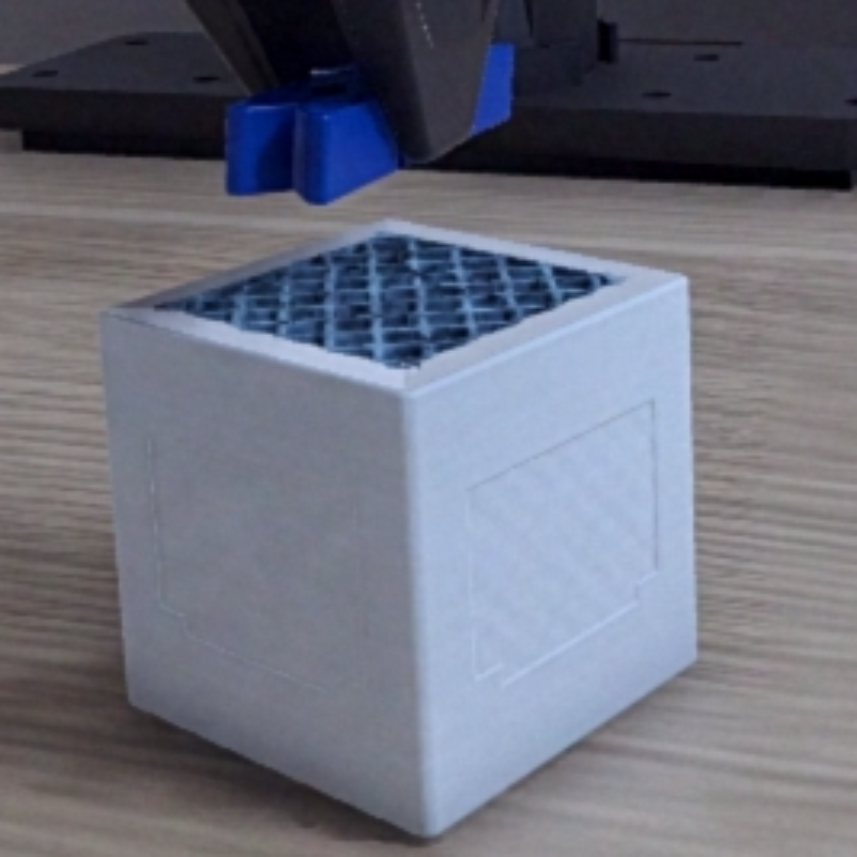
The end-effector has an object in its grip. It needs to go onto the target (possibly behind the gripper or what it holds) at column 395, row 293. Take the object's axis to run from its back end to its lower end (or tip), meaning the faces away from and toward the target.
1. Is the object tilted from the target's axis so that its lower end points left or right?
Left
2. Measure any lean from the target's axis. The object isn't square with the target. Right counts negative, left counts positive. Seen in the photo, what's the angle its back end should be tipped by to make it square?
4°
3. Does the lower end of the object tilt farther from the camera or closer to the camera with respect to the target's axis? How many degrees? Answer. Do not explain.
Closer, 1°
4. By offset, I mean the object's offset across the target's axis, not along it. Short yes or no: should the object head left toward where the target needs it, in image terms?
No
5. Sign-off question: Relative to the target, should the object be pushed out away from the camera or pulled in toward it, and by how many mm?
In toward the camera, 6.3 mm
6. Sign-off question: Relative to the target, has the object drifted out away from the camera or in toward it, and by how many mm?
Out away from the camera, 6.3 mm
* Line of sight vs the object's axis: 78°
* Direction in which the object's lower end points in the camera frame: [-0.04, 0.98, 0.17]
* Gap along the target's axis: 11.6 mm
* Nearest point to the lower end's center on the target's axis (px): [389, 170]
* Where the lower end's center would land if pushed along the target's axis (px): [386, 275]
